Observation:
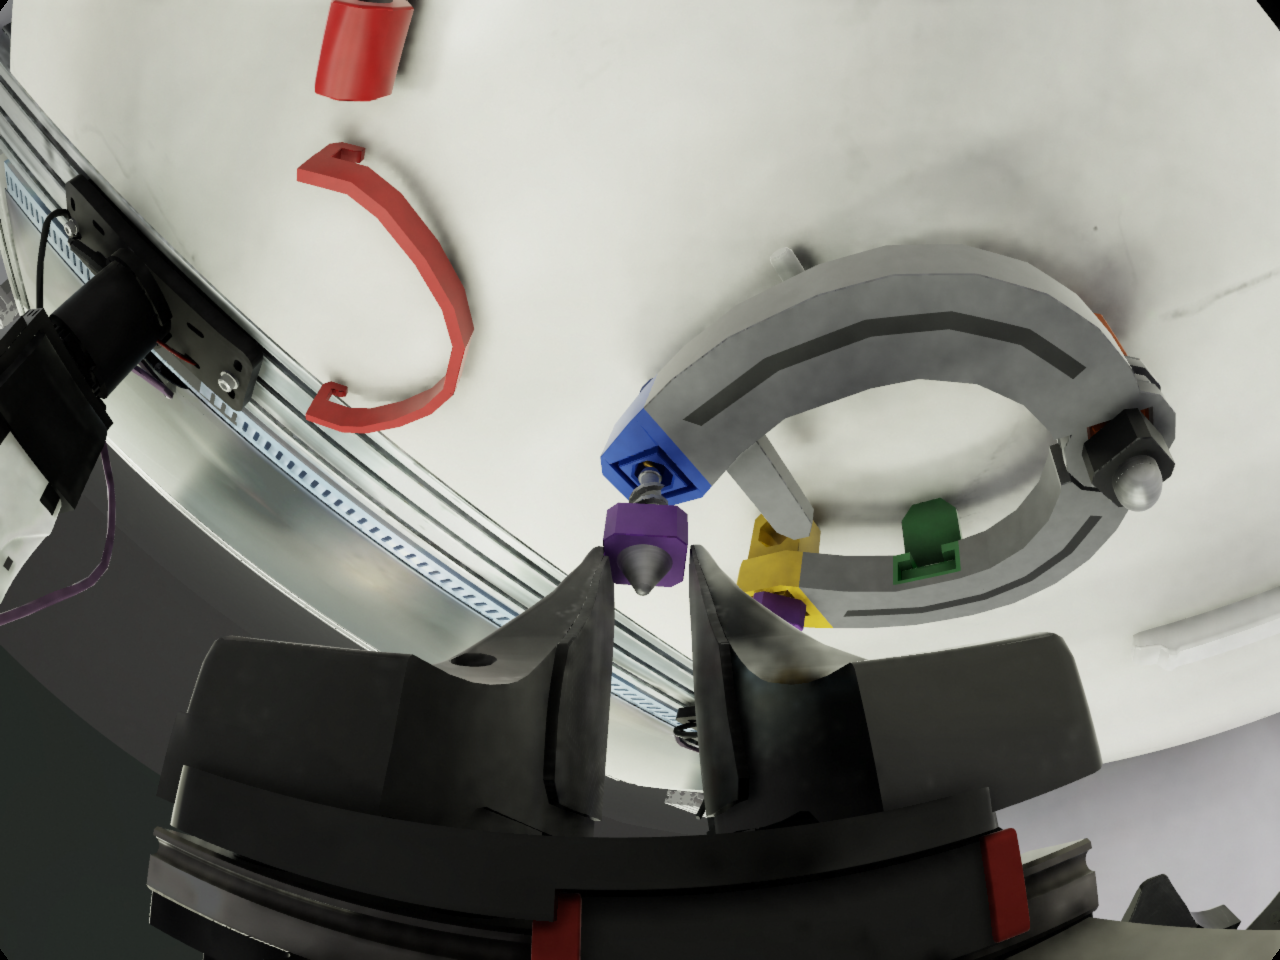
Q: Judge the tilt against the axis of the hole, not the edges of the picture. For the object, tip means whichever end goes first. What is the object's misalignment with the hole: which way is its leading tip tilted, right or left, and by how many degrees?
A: Left, 11 degrees

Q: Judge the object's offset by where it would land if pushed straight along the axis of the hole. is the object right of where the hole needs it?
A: no

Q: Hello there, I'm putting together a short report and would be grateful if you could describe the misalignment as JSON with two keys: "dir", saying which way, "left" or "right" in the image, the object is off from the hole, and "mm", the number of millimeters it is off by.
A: {"dir": "left", "mm": 1}

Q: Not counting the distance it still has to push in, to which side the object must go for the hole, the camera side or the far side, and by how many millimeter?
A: To the far side, 4 mm.

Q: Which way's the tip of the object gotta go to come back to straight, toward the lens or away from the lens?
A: Toward

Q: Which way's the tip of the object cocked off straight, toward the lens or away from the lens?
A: Away

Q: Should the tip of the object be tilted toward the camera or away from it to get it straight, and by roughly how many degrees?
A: Toward the camera, 9°
